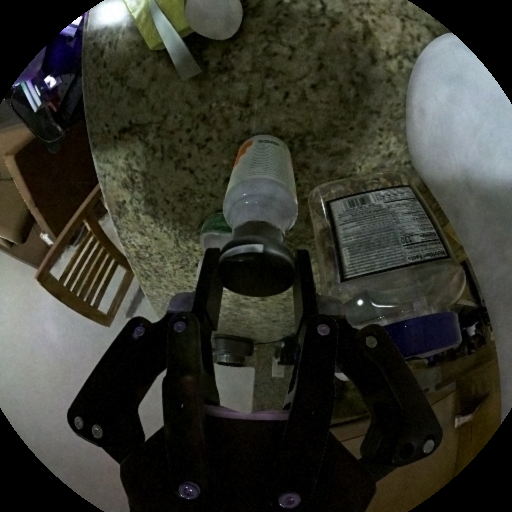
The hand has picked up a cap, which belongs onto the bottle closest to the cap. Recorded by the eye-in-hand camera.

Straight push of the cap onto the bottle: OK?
Yes. It's lined up and straight, so push it straight on.
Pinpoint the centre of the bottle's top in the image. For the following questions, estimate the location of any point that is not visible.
(257,239)
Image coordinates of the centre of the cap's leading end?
(256,258)
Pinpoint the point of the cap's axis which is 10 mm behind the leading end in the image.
(256,274)
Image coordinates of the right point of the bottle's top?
(284,241)
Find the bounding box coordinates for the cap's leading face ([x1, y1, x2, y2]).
[220, 234, 293, 277]
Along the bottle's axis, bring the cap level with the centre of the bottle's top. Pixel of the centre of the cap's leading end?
(258,239)
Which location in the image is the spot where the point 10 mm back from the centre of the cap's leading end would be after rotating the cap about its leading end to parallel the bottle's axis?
(255,274)
